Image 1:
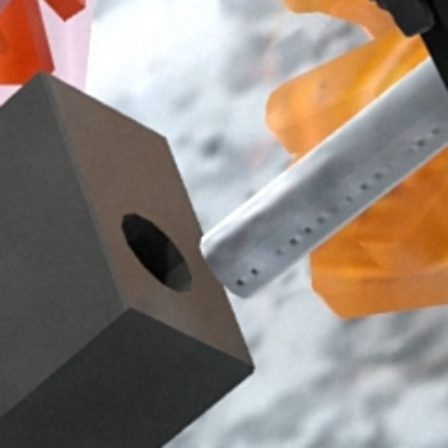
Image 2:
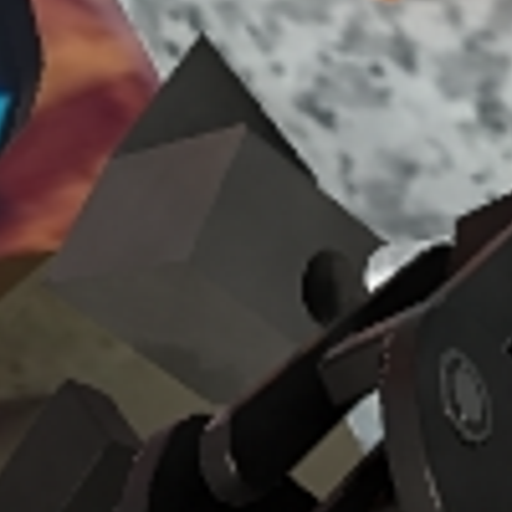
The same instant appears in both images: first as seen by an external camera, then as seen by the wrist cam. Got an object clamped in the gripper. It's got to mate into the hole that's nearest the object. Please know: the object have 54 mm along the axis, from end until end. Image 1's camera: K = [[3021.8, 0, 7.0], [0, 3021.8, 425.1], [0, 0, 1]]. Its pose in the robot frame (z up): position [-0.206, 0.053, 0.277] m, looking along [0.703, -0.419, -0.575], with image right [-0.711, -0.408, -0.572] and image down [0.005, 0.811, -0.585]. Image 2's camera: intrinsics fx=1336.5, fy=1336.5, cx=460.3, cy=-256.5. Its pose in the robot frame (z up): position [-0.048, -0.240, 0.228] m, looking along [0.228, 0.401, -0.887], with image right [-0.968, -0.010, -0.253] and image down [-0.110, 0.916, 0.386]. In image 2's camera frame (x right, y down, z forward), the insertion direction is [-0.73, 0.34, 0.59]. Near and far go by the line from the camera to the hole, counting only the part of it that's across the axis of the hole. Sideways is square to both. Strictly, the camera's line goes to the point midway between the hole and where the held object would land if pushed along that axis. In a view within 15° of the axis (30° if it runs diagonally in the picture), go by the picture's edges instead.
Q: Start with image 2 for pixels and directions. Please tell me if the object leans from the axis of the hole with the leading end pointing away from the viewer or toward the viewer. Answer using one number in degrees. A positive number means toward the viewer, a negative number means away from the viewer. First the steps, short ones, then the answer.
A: Leading end at (386, 278)
10 mm back along its center line: (440, 270)
If it were straight, that would be at (439, 270)
The difference has a component of 1.6 px away from the viewer
At about 5.17 px/mm, that's 1.6 / 5.17 = 0.3 mm
Its back end leans asin(0.3 / 10) = 2° that way, so its leading end points toward the viewer
Answer: 2
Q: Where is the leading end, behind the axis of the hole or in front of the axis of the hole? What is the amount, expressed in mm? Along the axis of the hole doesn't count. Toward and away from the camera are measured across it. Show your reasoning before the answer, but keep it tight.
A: Image 2: leading end at (386, 278), hole at (330, 288)
Image 1: leading end at (226, 267), hole at (157, 252)
Let g be the gap along the axis, d the offset away from image 2's camera, and s the offset downward in image 2
s ≈ -0.2 mm
In image 2 it looks 7.7 mm out along the axis: 0.67 g + 0.74 d = 7.7
In image 1 it looks 4.4 mm out along the axis: 0.92 g - 0.06 d - 0.38 s = 4.4
Solving: g = 5.1 mm, d = 5.8 mm
Answer: 5.8 mm behind
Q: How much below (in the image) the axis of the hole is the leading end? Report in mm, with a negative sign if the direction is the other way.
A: -0.2
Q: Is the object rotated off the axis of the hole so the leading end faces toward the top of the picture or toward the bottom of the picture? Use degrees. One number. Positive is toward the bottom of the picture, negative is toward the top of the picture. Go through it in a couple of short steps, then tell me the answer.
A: Leading end at (386, 278)
10 mm back along its center line: (440, 270)
If it were straight, that would be at (439, 270)
The difference has a component of 0.5 px toward the top of the picture
At about 8.08 px/mm, that's 0.5 / 8.08 = 0.1 mm
Its back end leans asin(0.1 / 10) = 1° that way, so its leading end points toward the bottom of the picture
Answer: 1
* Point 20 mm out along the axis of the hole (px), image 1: (296, 132)
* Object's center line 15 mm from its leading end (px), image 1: (336, 181)
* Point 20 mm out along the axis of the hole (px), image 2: (436, 273)
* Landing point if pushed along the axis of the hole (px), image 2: (361, 282)
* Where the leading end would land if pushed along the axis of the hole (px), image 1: (191, 297)
